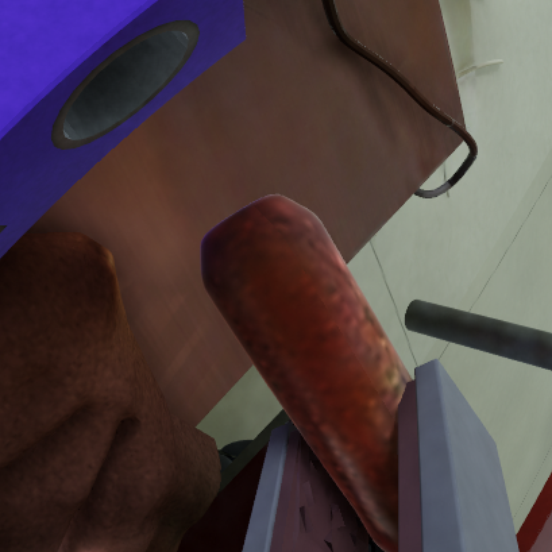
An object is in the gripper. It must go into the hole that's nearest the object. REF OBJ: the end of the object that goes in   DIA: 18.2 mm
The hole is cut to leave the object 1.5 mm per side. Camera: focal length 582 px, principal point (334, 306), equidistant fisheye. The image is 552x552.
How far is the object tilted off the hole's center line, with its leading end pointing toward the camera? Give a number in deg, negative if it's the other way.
-1
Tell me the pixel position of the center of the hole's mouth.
(126, 86)
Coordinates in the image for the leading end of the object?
(237, 213)
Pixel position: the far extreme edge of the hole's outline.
(141, 104)
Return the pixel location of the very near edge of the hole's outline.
(108, 64)
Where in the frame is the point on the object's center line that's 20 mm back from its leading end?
(312, 338)
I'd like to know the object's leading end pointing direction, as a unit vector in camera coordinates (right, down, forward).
[-0.50, -0.85, -0.16]
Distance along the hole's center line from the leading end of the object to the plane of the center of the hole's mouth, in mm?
23.4 mm
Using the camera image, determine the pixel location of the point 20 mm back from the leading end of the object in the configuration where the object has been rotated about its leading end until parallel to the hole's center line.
(331, 324)
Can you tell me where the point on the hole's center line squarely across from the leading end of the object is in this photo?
(234, 214)
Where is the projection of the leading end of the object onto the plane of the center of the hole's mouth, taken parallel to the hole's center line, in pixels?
(131, 87)
